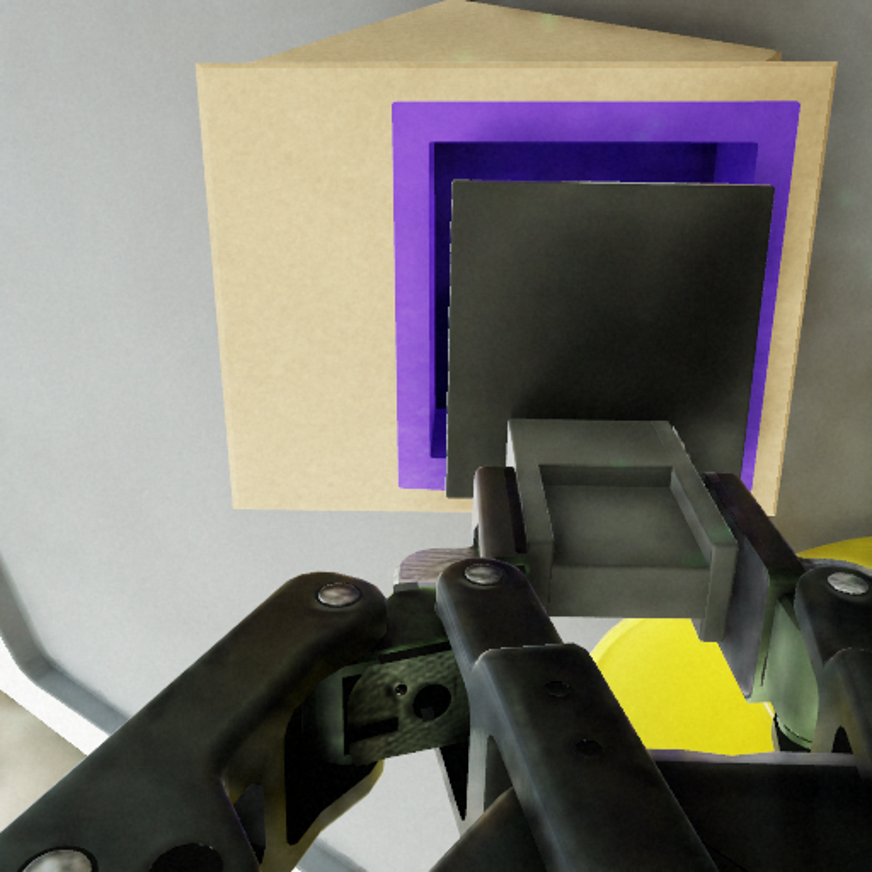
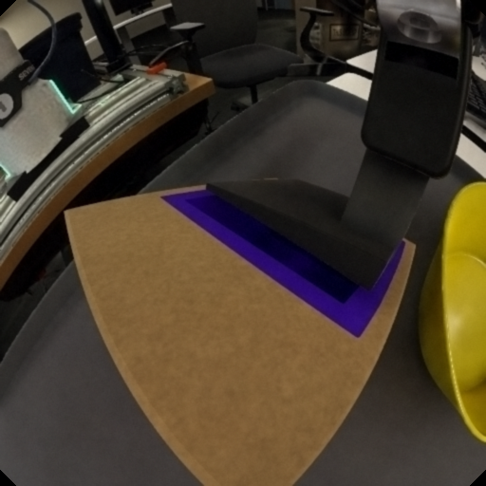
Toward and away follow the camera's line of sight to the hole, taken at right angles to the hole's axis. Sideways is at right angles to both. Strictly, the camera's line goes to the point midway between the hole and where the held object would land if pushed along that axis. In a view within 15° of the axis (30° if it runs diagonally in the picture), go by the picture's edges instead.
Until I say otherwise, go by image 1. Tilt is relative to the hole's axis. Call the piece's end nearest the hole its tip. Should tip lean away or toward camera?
away
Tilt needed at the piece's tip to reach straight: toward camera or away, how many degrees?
Away, 2.2°
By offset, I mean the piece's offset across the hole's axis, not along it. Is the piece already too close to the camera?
No
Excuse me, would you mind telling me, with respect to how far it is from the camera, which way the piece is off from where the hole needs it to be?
Too far from the camera
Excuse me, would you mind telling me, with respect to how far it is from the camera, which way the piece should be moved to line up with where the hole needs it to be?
Nearer the camera
